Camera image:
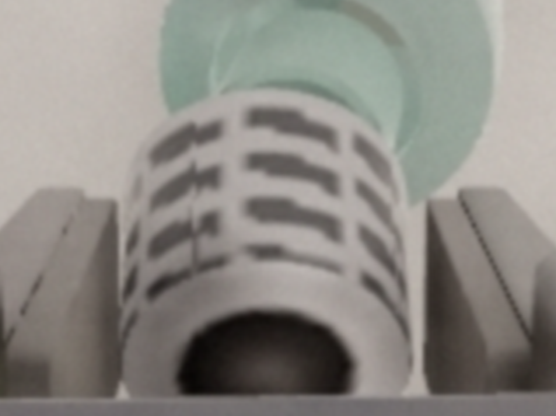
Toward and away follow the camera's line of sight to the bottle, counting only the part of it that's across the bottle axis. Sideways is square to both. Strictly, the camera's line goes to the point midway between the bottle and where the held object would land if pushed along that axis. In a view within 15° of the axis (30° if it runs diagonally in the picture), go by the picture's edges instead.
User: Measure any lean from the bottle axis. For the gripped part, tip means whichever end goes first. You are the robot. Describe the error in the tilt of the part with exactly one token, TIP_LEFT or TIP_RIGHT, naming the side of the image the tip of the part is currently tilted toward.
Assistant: TIP_LEFT

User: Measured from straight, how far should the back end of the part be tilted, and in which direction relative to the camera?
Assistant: 13°, toward the camera

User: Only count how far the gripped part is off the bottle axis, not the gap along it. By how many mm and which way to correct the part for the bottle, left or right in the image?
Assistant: 1 mm right

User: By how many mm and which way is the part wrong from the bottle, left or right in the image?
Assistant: 1 mm left
